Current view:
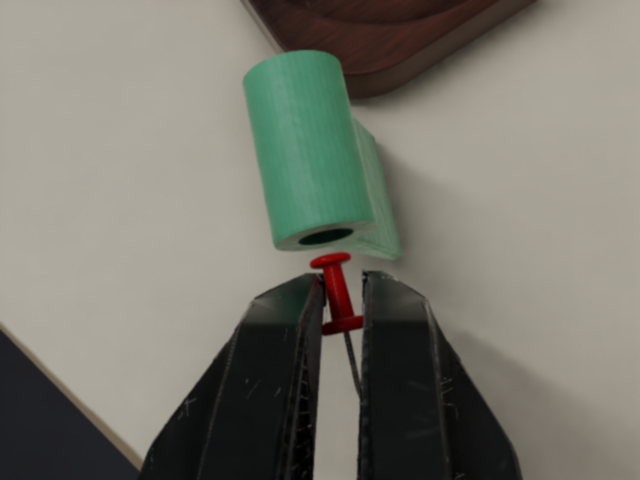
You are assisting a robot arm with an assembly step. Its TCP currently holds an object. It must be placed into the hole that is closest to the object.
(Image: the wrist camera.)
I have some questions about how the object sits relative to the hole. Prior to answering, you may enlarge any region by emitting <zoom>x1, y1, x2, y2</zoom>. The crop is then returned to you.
<zoom>180, 140, 450, 410</zoom>
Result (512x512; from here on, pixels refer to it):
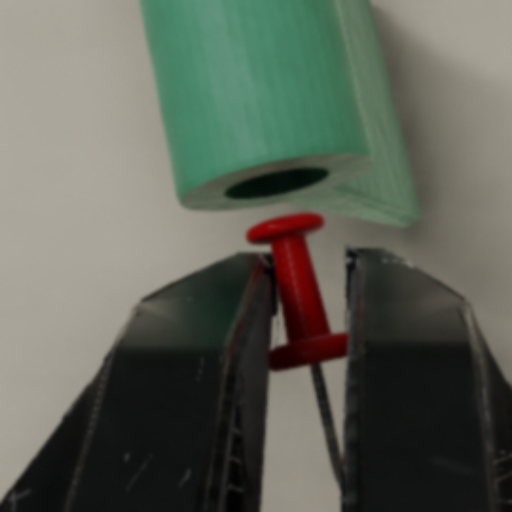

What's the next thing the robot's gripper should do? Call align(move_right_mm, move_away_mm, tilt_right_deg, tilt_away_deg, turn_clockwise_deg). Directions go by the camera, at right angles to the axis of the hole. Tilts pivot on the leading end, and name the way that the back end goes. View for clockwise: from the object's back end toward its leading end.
align(0.1, 2.3, 0, -4, 0)
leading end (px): (282, 216)
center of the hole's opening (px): (276, 183)
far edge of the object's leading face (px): (283, 221)
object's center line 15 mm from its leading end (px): (320, 389)
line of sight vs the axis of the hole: 78 degrees
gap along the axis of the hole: 0.003 m
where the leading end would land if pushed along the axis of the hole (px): (274, 178)
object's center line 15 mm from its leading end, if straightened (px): (319, 390)
